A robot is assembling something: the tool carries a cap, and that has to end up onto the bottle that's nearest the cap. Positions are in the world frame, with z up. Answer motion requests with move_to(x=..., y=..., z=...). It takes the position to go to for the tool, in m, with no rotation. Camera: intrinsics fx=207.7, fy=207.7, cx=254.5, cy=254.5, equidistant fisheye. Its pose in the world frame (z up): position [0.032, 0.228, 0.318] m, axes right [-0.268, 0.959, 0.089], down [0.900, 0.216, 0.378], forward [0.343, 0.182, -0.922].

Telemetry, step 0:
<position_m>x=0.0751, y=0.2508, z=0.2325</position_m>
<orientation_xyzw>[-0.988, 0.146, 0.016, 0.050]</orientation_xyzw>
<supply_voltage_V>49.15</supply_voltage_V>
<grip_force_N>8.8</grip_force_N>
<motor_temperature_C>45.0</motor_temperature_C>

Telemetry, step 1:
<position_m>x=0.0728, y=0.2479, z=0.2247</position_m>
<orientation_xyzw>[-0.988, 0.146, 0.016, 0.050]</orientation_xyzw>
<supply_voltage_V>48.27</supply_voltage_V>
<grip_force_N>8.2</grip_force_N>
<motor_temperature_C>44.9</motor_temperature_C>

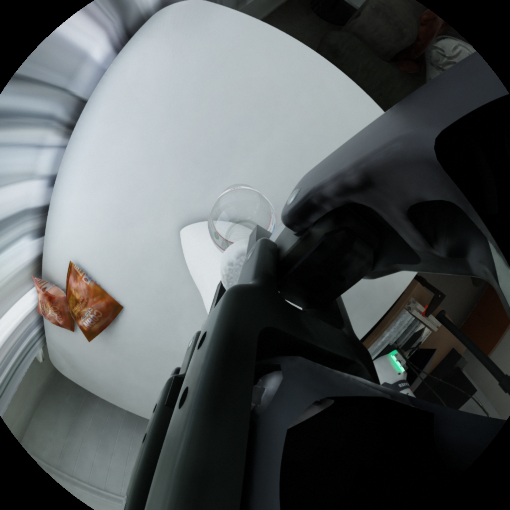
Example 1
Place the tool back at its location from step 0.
move_to(x=0.0751, y=0.2508, z=0.2325)

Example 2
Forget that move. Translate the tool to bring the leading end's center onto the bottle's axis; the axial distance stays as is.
move_to(x=0.0747, y=0.2485, z=0.2247)
